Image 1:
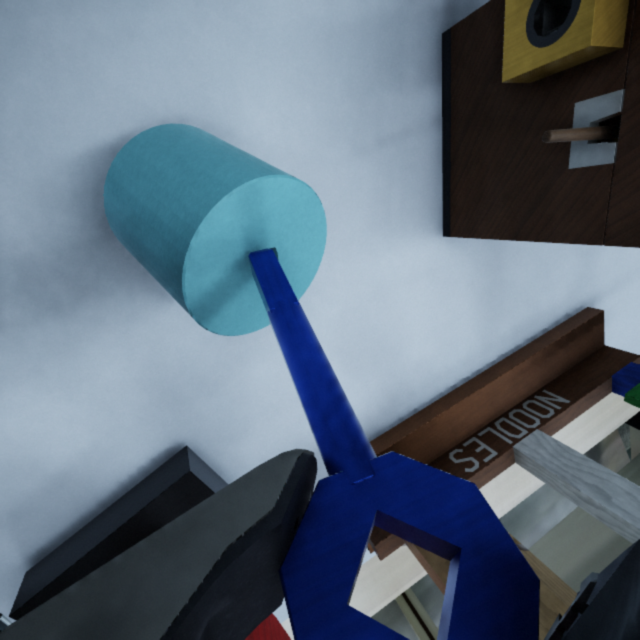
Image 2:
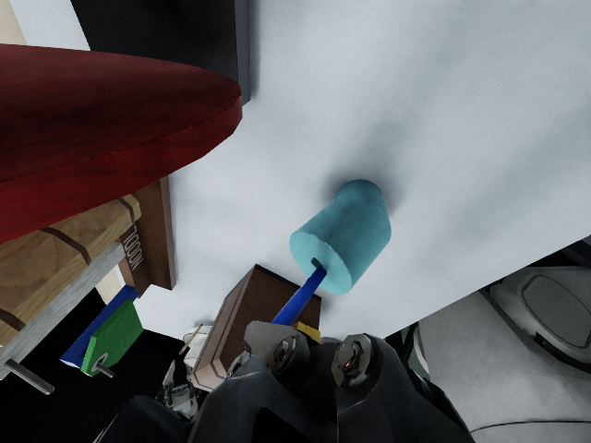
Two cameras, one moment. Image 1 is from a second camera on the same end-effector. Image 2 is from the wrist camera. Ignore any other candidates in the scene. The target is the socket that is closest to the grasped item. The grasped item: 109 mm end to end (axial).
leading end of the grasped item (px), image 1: (260, 257)
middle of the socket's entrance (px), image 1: (265, 264)
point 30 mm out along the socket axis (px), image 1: (325, 309)
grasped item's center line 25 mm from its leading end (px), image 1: (281, 305)
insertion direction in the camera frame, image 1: [-0.69, -0.53, 0.50]
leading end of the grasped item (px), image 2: (321, 270)
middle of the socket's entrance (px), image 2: (317, 264)
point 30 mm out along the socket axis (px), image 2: (289, 291)
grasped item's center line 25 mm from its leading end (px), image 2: (306, 290)
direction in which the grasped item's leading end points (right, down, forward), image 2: [0.49, -0.33, 0.81]
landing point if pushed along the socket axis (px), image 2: (323, 268)
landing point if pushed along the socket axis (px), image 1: (255, 254)

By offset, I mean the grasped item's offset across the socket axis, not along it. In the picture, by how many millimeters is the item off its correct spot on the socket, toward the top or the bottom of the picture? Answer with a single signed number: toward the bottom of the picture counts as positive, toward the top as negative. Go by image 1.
-0.8 mm

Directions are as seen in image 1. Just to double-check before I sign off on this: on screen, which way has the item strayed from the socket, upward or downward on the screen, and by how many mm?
Upward, 0.8 mm

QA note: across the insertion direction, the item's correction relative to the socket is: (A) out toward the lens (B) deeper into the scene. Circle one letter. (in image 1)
B

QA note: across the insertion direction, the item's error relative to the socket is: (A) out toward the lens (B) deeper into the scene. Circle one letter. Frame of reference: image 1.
A

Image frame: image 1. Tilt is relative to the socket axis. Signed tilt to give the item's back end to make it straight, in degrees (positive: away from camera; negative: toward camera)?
+17°

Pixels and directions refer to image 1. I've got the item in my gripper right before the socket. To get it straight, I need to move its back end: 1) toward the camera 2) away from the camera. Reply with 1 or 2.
2

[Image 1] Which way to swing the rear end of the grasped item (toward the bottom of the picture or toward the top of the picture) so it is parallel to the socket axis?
up

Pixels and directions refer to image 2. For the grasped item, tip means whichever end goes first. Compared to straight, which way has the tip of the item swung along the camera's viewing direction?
Away from the camera

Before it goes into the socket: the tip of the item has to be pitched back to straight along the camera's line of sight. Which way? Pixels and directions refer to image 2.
Toward the lens
